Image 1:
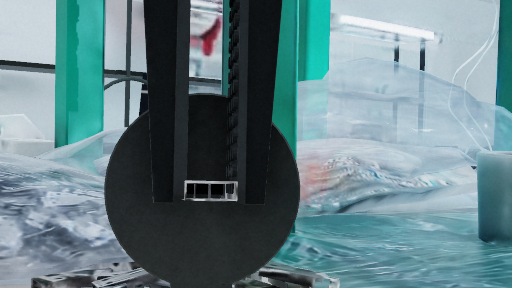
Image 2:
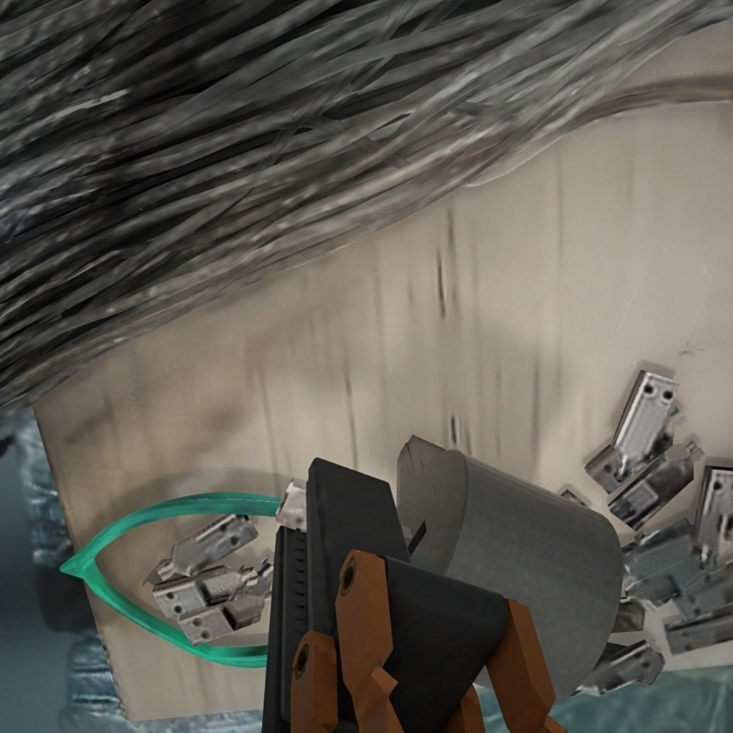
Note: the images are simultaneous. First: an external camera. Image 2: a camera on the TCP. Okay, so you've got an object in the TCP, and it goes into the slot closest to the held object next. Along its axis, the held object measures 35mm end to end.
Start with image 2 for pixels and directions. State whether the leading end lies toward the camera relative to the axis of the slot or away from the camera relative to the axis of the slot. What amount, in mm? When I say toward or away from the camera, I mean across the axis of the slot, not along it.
0 mm
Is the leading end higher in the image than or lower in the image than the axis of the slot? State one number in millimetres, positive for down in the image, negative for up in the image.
0
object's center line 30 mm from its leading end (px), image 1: (209, 191)
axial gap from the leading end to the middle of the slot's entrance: 2 mm
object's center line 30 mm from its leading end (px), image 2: (302, 505)
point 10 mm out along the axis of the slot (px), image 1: (204, 194)
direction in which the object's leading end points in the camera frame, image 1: [-0.14, 0.07, 0.99]
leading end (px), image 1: (201, 191)
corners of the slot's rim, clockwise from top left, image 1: (180, 180), (227, 181), (226, 201), (179, 200)
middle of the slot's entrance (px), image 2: (414, 543)
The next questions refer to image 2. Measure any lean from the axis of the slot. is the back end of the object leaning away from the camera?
no
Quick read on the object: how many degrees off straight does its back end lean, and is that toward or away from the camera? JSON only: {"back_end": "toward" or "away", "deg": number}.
{"back_end": "toward", "deg": 3}
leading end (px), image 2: (407, 538)
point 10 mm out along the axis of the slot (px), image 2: (380, 529)
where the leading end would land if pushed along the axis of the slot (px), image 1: (201, 191)
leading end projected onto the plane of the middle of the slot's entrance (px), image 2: (415, 542)
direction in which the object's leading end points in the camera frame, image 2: [0.91, 0.34, 0.25]
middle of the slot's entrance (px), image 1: (203, 190)
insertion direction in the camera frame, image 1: [-0.10, -0.02, 1.00]
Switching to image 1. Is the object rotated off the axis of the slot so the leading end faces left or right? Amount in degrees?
left, 2°
